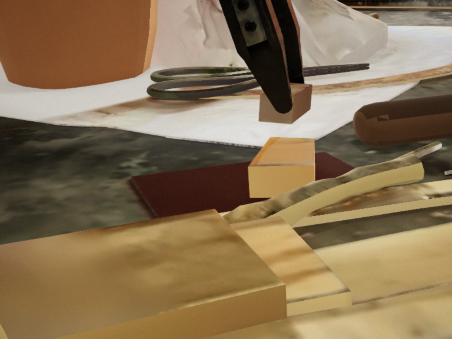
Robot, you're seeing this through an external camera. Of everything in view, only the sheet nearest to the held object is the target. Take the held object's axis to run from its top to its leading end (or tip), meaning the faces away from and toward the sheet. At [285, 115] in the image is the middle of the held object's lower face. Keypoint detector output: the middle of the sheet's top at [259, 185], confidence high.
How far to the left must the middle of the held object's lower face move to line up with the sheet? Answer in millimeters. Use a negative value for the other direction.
14.8

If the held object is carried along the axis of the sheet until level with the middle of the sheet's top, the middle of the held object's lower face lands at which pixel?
[288, 186]

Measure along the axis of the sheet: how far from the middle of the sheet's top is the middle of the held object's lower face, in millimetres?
37.6 mm

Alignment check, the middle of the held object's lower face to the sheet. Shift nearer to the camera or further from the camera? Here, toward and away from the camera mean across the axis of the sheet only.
further

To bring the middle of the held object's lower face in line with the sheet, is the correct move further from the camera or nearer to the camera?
further

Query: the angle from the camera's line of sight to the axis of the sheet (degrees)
70.3°

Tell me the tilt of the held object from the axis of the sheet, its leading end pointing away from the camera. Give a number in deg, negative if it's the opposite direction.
-2.7

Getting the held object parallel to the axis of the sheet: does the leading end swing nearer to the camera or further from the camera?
further

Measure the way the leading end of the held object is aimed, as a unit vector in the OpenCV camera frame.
[-0.05, 0.96, 0.27]

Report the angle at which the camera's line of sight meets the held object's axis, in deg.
78.7°
